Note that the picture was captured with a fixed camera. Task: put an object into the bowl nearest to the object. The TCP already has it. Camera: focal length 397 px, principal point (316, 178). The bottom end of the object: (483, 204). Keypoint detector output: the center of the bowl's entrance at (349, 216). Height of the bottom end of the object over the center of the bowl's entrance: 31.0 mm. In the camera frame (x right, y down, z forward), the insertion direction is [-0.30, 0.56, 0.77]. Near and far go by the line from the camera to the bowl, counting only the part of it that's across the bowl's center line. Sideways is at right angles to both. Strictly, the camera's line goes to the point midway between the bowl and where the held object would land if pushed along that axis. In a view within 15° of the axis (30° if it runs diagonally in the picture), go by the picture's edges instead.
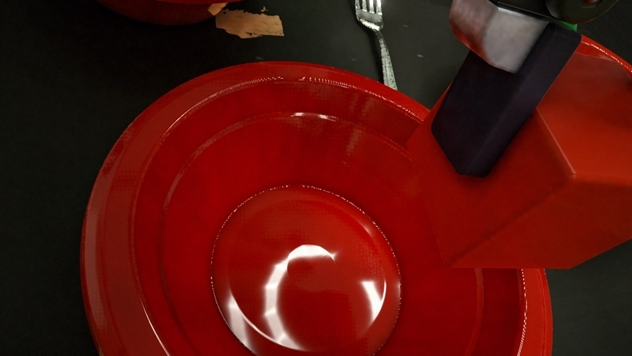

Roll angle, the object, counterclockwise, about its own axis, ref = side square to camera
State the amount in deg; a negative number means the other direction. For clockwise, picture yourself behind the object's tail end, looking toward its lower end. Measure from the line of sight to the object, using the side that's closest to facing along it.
-32

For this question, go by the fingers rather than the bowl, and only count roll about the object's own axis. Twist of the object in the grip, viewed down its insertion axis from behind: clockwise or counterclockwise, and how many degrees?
Counterclockwise 3°

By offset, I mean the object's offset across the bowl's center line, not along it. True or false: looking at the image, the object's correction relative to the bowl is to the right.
False

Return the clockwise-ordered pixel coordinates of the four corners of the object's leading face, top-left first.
(404, 142), (513, 155), (569, 270), (442, 269)

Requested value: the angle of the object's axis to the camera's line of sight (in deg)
51

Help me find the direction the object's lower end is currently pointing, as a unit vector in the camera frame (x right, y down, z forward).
[-0.30, 0.56, 0.77]

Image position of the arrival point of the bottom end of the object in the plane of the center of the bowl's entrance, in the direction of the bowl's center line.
(433, 245)
